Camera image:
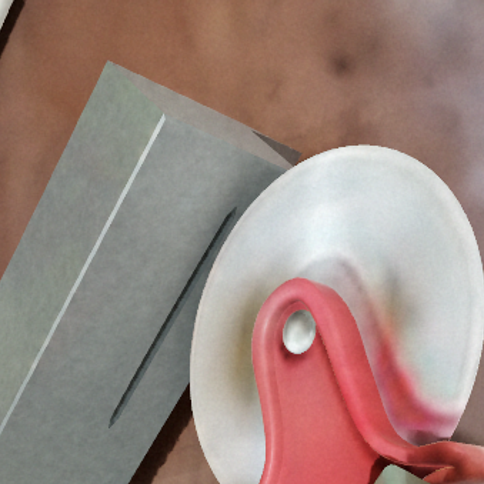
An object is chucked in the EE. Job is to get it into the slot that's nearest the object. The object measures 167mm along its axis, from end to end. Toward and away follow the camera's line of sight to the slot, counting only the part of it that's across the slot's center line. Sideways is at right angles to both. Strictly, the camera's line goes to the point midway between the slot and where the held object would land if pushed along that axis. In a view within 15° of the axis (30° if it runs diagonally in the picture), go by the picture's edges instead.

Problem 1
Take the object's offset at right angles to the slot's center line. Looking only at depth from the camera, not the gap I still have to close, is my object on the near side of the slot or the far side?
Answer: It's on the near side.
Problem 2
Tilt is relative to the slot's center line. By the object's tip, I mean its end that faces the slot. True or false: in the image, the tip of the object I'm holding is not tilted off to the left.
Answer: True
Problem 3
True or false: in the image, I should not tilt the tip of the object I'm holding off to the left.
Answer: False
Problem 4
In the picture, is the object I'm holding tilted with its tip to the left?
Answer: No
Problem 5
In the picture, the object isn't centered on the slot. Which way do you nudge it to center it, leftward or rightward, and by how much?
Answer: Leftward, 22 mm
